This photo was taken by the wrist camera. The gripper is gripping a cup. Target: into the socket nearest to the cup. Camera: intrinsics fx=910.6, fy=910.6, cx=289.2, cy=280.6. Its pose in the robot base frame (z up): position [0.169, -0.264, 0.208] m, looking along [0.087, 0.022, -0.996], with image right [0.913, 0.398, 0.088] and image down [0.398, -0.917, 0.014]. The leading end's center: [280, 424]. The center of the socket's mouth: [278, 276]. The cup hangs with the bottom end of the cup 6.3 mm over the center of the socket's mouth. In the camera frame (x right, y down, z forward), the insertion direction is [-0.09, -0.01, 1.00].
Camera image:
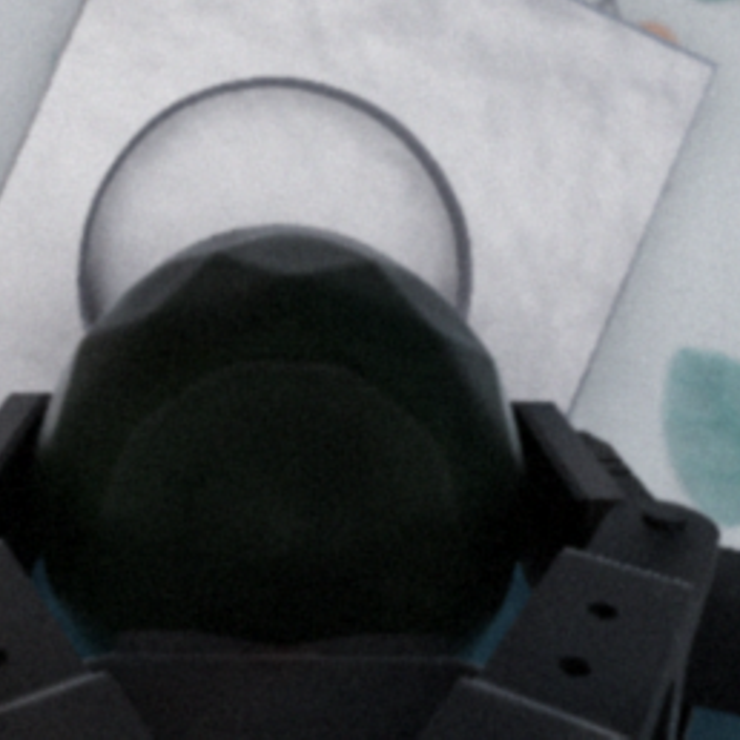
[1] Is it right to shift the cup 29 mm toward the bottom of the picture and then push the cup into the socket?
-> No. That move goes the wrong way. Swing the cup's tail end 4 degrees right, pivoting on its leading end. Move the cup 29 mm toward the top of the picture. Then slide it straight in.

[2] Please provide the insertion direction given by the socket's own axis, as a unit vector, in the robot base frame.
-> [0.00, 0.00, -1.00]

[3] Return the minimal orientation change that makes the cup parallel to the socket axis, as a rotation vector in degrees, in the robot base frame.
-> [-3, 3, 0]

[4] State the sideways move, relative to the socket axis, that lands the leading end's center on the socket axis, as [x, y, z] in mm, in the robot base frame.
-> [-11.7, 26.5, 0.0]

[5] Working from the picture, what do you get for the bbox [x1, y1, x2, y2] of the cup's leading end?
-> [83, 224, 479, 620]

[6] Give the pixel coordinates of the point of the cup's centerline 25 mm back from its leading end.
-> [281, 454]

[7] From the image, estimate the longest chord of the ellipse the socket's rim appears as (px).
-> 399

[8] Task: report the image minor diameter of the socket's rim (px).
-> 392

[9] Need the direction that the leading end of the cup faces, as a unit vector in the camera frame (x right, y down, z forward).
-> [-0.01, -0.05, 1.00]
